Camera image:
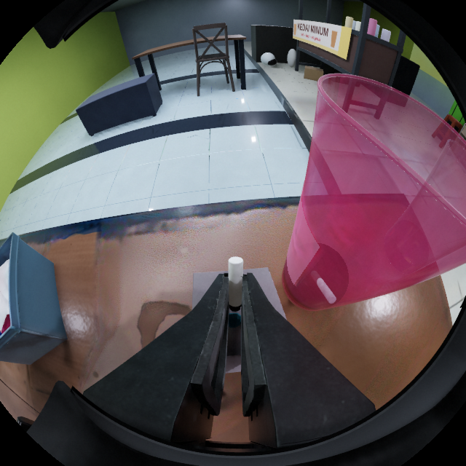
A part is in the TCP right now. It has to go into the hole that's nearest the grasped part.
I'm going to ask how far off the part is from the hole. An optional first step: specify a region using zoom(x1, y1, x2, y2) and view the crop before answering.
zoom(210, 260, 310, 360)
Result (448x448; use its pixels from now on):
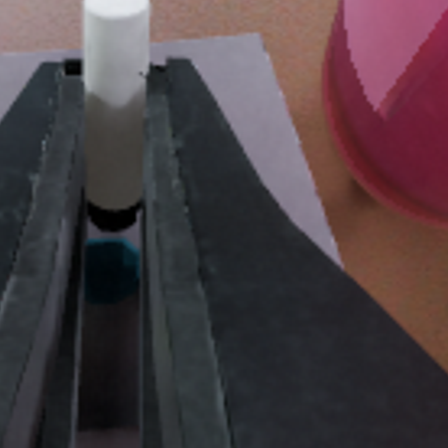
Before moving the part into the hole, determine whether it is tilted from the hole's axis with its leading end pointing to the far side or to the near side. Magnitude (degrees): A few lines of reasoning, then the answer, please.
If it were straight, the part would be seen about 34° from end-on
It's seen about 47° from end-on
Its tail end leans 47 - 34 = 13° to the far side, so its leading end points to the near side
Answer: near side, 13°
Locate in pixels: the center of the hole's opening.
(107, 270)
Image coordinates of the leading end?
(112, 226)
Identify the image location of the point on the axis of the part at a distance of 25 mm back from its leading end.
(114, 43)
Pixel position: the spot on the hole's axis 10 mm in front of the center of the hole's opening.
(108, 224)
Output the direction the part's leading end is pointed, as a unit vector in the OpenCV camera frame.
[0.00, 0.94, 0.35]
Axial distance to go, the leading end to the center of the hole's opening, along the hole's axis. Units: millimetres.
7.0 mm
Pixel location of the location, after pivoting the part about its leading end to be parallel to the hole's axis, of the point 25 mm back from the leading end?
(116, 79)
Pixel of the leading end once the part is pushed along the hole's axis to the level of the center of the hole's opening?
(111, 257)
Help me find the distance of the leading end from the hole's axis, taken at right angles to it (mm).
1.9 mm
